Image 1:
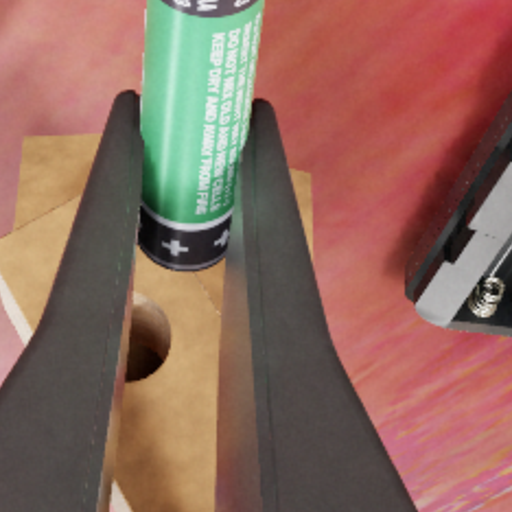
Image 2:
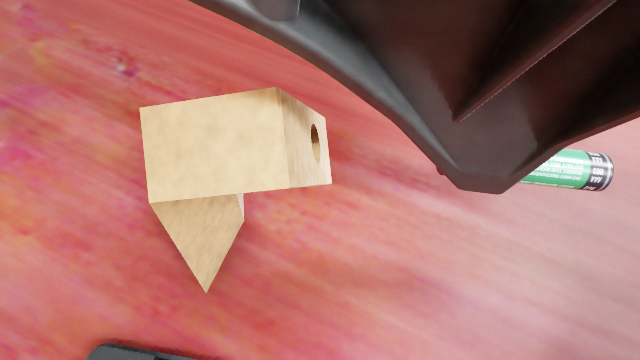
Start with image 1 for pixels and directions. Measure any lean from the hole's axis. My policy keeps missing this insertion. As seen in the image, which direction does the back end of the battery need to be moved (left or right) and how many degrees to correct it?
Left, 2 degrees
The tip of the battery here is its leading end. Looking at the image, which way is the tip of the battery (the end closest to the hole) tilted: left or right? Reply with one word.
left
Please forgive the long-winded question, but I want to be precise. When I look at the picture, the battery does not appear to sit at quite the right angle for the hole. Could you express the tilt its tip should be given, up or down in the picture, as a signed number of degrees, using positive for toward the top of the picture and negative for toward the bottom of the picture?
+20°
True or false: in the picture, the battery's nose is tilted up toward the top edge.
False
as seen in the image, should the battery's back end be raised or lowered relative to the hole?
it should be lowered.
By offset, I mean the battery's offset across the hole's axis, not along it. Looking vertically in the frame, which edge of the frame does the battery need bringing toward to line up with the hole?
The bottom edge
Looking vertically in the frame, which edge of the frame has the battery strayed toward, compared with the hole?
The top edge
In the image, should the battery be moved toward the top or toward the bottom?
Bottom
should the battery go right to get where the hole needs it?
no
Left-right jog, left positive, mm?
6.3 mm
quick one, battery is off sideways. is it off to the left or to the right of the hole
to the right
